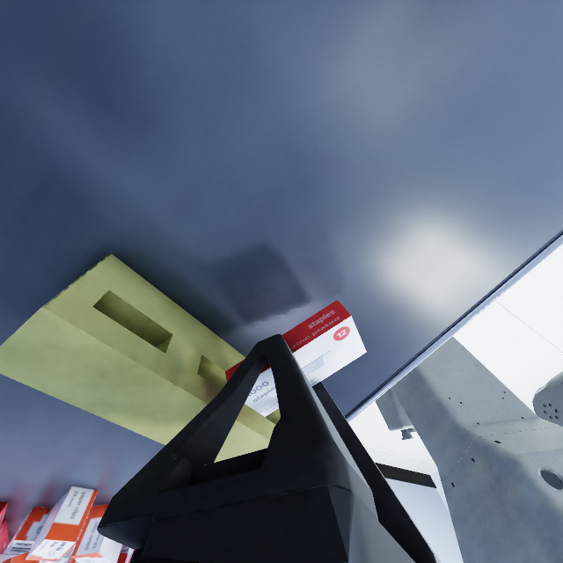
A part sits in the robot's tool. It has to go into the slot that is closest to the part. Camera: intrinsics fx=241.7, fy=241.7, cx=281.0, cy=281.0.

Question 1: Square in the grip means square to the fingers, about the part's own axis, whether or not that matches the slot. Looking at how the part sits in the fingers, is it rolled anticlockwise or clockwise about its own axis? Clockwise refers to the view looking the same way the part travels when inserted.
anticlockwise

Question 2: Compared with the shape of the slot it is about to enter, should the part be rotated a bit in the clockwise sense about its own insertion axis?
Yes

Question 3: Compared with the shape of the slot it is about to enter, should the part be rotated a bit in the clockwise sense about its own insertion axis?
Yes

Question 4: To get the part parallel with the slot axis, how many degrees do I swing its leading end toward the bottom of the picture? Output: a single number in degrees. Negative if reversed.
0

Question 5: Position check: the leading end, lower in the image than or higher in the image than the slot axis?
lower

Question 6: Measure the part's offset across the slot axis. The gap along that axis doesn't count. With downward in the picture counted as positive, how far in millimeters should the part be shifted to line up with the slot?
-13.3 mm

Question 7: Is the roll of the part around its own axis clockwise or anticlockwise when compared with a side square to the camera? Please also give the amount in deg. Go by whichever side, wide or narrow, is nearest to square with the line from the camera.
33° clockwise

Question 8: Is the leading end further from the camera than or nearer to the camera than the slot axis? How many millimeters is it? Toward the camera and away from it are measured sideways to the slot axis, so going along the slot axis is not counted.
5.8 mm nearer

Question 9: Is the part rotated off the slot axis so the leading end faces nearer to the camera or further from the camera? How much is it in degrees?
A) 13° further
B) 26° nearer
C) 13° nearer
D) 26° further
C

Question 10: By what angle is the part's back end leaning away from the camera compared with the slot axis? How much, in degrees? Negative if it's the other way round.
13
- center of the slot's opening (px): (223, 380)
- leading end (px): (245, 395)
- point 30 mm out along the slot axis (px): (263, 353)
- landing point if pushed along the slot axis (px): (228, 405)
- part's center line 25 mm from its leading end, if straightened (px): (283, 372)
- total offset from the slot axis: 14.5 mm
